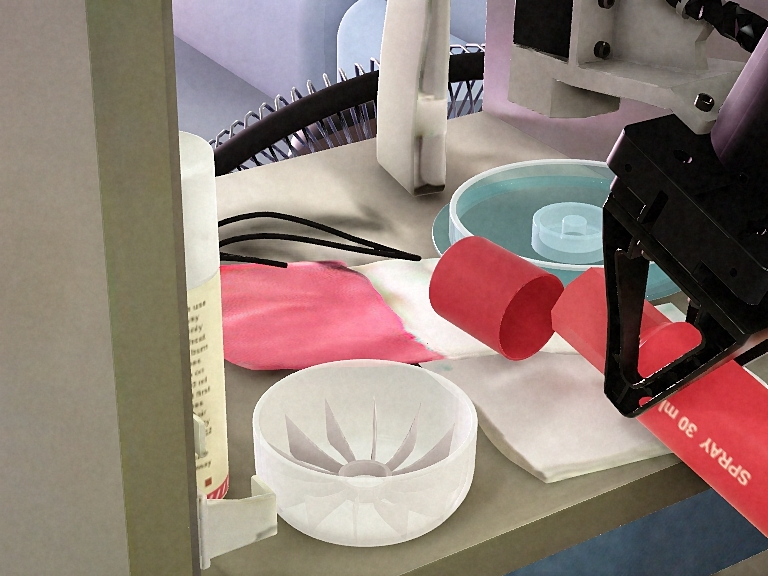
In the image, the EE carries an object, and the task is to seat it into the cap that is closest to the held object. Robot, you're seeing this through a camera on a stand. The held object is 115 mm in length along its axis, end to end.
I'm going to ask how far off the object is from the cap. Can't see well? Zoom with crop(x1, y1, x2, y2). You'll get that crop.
crop(398, 130, 768, 500)
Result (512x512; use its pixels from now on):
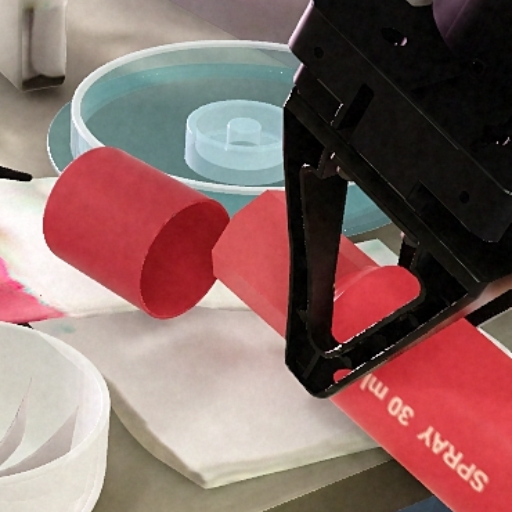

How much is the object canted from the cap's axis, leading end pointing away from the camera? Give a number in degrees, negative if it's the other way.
-7.4

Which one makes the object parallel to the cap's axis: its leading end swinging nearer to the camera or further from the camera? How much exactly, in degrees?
Further, 7.4°

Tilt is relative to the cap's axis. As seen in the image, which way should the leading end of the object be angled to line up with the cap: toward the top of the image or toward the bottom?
bottom

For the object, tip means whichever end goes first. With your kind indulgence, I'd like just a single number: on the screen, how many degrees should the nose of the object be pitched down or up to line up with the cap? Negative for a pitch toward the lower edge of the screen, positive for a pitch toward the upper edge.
-10.8°
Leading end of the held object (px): (252,232)
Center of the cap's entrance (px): (185,259)
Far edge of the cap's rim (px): (216,276)
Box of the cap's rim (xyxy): [140, 202, 229, 315]
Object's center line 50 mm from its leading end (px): (394,357)
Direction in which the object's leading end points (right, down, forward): [-0.62, -0.59, 0.52]

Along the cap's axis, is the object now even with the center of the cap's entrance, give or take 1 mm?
No
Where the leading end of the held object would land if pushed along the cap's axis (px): (209,209)
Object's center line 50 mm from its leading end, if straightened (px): (406,318)
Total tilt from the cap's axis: 13.0°
